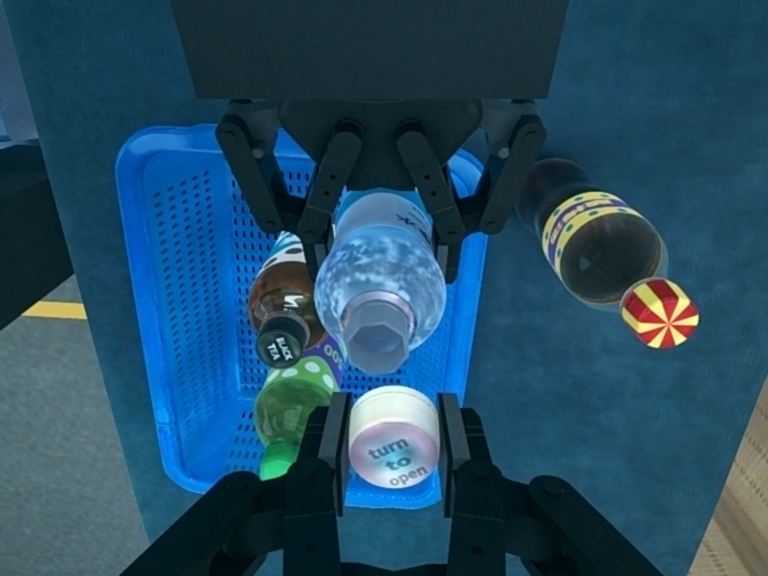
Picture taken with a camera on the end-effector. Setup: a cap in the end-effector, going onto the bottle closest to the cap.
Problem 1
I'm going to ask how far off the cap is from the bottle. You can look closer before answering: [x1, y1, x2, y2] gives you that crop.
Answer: [260, 280, 480, 500]
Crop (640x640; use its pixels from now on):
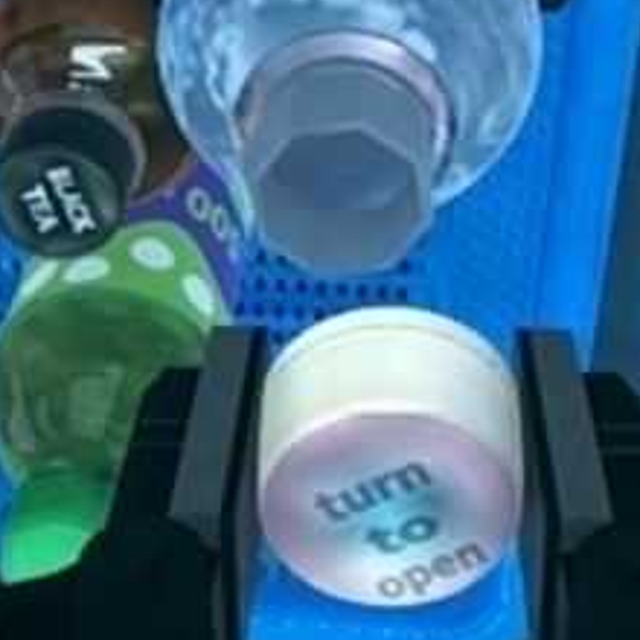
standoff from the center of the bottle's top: 29 mm
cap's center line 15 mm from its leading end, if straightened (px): (390, 503)
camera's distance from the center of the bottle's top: 20.7 cm
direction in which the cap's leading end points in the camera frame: [0.02, -0.44, 0.90]
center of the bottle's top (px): (339, 200)
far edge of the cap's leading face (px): (386, 511)
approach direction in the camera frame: [0.02, -0.44, 0.90]
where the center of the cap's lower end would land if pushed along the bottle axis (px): (390, 270)
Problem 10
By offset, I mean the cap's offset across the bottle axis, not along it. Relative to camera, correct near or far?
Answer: Near
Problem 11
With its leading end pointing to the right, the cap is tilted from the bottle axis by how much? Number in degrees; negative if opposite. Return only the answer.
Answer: 0
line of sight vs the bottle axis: 33°
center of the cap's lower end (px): (390, 412)
